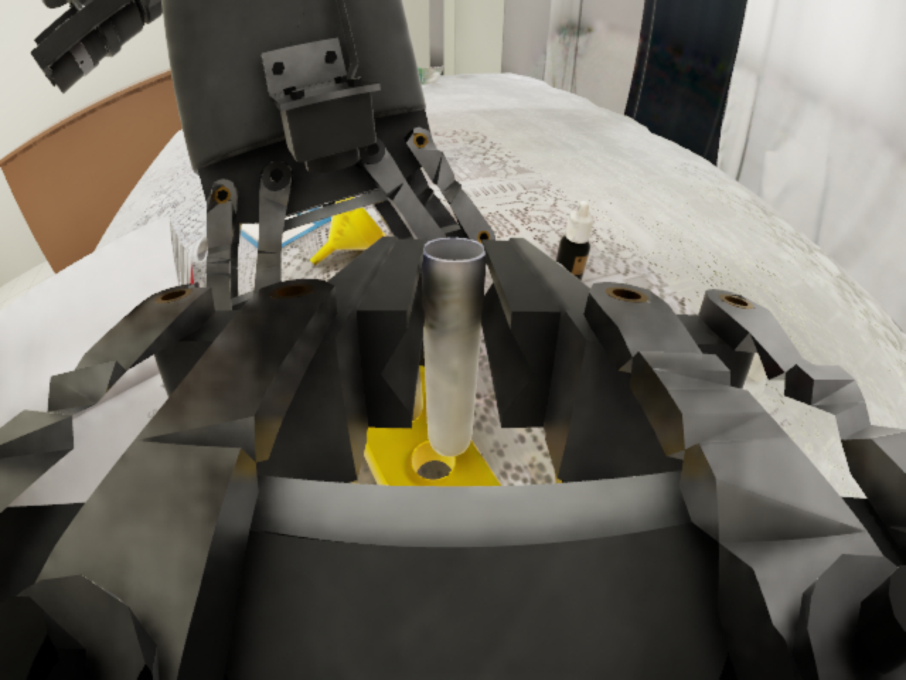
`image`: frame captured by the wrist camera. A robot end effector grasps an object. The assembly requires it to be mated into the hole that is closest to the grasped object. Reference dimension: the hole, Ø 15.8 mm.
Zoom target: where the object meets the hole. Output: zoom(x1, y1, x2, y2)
zoom(360, 330, 570, 540)
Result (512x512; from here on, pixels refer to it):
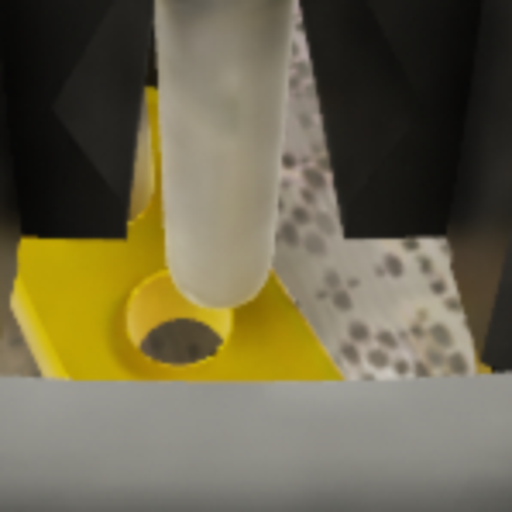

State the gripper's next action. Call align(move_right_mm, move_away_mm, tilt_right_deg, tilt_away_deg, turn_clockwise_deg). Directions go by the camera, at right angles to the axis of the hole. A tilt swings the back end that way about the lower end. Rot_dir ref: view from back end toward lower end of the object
align(-6.3, -3.5, -1, -13, 0)

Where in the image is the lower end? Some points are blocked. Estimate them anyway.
(218, 281)

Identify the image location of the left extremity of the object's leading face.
(175, 282)

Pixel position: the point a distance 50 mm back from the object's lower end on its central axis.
(225, 7)

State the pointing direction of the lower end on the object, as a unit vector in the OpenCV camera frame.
[-0.02, 0.82, 0.58]

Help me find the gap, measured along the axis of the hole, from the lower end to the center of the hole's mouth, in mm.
4.9 mm

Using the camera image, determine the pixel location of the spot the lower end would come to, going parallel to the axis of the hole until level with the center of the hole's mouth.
(218, 295)

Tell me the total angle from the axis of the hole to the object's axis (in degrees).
13°
